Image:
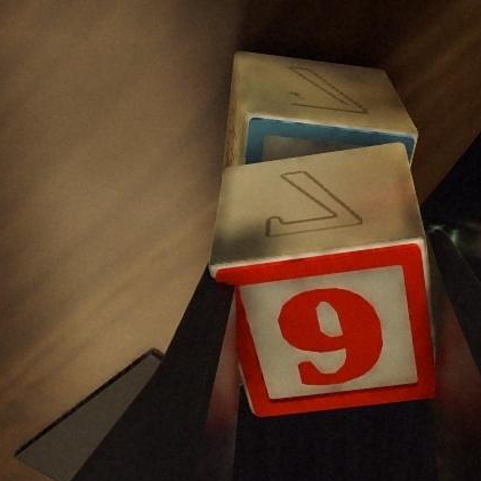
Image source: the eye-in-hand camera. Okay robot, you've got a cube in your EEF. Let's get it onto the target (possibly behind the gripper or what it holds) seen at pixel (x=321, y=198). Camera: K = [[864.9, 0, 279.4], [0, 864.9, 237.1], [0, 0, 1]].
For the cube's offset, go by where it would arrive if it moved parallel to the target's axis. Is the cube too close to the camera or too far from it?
Too far
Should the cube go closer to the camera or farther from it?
Closer
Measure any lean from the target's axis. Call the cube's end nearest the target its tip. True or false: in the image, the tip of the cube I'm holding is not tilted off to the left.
True
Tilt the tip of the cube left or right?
Left
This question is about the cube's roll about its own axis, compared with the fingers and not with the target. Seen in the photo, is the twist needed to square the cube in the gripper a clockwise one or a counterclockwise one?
It's a clockwise twist.
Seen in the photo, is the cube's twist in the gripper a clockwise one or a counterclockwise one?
It's a counterclockwise twist.
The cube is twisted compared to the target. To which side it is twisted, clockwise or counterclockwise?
Counterclockwise
